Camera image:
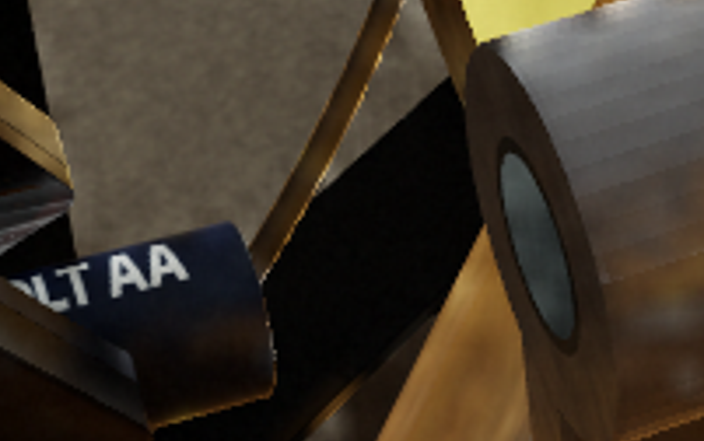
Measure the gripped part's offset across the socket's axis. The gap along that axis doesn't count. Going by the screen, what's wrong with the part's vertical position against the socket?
It's high
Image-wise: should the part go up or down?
Down
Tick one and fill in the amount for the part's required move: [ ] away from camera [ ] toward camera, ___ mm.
Toward camera, 5 mm
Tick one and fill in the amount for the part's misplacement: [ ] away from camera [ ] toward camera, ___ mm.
Away from camera, 5 mm
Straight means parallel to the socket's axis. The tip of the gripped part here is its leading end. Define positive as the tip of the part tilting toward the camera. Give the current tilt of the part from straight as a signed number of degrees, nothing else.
-2.1
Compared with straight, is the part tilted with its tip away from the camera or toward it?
It's tilted with its tip away from the camera.
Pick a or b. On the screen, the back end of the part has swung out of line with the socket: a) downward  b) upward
b
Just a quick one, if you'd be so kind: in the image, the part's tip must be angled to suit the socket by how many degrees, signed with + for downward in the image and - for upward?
-2.9°
